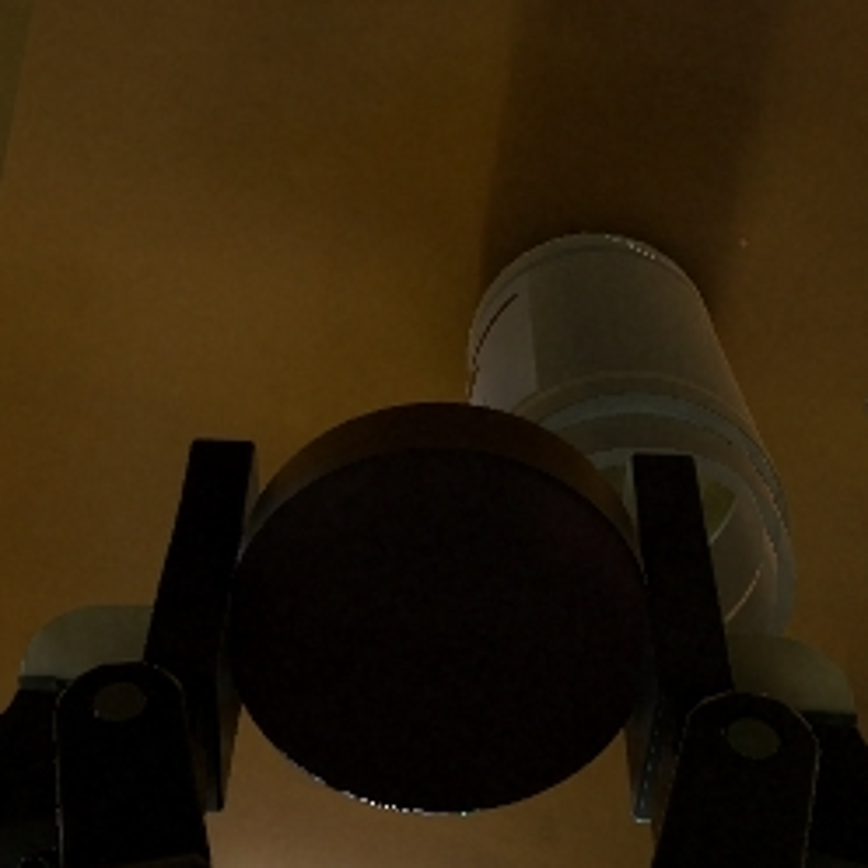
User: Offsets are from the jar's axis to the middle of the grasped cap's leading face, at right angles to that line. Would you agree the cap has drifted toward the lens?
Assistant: Yes
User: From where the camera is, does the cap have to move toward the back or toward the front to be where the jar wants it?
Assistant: back
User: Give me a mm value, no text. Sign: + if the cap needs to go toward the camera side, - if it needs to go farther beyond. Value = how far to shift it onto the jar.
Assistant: -12
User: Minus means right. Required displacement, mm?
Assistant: -23 mm
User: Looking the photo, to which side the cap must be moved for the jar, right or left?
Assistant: Right
